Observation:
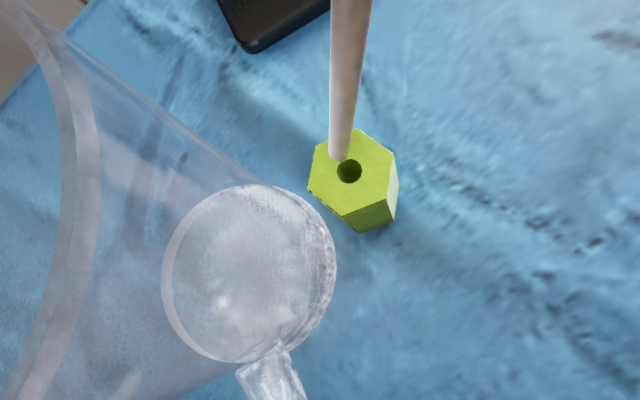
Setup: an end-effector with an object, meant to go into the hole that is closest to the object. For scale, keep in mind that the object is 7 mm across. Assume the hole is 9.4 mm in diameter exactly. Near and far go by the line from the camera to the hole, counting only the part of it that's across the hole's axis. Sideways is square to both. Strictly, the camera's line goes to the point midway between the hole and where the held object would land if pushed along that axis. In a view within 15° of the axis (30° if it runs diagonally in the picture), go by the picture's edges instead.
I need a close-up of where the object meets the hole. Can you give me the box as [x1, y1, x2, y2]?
[290, 130, 390, 230]
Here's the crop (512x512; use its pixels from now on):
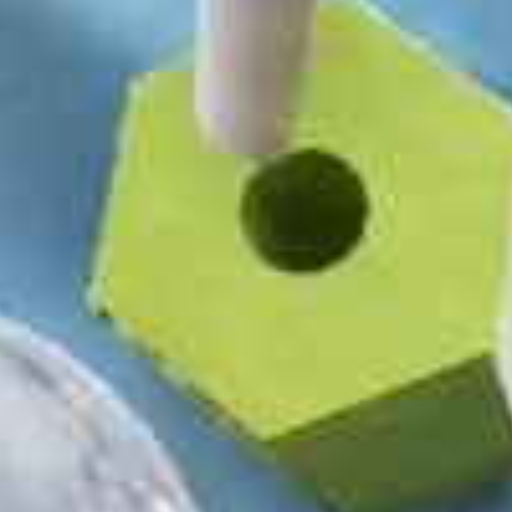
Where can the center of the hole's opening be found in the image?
(303, 211)
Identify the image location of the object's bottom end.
(249, 114)
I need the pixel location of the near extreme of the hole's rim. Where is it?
(335, 266)
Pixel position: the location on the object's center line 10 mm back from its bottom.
(254, 61)
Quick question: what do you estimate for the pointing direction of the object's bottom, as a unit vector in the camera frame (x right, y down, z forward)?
[0.02, 0.21, 0.98]
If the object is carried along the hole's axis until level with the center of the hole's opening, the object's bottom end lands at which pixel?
(276, 162)
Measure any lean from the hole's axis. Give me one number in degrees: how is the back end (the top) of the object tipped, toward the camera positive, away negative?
+6°
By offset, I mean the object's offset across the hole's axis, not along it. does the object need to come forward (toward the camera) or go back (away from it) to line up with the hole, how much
forward, 4 mm
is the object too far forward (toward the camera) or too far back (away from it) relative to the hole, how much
too far back, 4 mm
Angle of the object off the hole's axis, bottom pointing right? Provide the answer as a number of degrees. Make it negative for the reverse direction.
-11
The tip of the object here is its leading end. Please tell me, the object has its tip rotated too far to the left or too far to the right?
Too far to the left.
